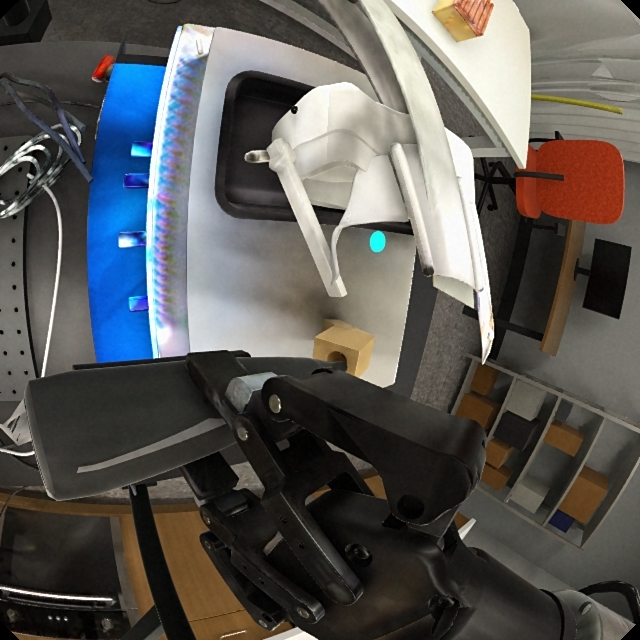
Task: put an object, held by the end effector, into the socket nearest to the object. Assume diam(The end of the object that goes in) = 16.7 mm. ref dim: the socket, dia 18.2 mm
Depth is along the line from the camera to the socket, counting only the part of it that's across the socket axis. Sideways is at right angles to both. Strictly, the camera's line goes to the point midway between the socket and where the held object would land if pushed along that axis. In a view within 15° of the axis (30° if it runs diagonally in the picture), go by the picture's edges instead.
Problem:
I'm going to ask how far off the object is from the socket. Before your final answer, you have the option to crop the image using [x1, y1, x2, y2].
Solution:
[300, 330, 400, 430]
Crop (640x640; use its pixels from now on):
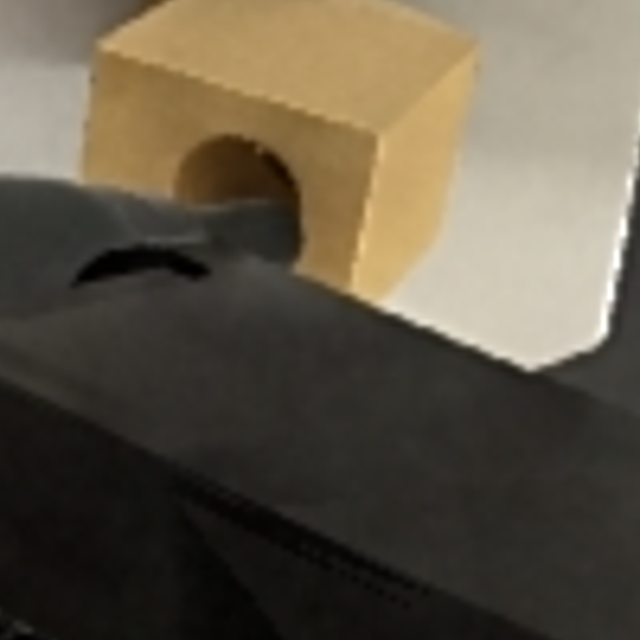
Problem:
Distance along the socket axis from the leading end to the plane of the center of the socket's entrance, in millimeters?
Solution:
6.9 mm
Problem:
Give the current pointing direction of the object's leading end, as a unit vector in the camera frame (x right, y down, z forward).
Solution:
[0.53, -0.02, 0.85]
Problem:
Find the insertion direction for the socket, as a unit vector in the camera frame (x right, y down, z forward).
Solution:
[0.45, -0.22, 0.87]
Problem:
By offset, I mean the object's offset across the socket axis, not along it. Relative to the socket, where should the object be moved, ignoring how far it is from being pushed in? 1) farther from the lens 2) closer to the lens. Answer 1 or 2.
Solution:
1
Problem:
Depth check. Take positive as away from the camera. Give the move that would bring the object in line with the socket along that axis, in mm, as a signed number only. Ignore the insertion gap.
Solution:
+4.2
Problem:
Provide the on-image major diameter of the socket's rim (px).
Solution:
138
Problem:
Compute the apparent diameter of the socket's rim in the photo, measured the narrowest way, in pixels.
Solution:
118
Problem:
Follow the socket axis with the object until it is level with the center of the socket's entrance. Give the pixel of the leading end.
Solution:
[289, 218]
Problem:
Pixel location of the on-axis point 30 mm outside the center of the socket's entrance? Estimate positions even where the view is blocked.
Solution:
[135, 286]
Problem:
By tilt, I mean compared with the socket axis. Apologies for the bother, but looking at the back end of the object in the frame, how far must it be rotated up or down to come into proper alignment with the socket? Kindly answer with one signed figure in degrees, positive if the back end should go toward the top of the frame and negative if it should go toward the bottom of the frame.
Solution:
-12°
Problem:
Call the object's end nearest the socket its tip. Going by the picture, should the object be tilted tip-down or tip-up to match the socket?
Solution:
tip-up
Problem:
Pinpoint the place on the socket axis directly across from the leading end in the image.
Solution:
[215, 219]
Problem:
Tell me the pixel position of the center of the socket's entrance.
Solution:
[237, 201]
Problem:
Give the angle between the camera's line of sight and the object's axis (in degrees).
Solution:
30
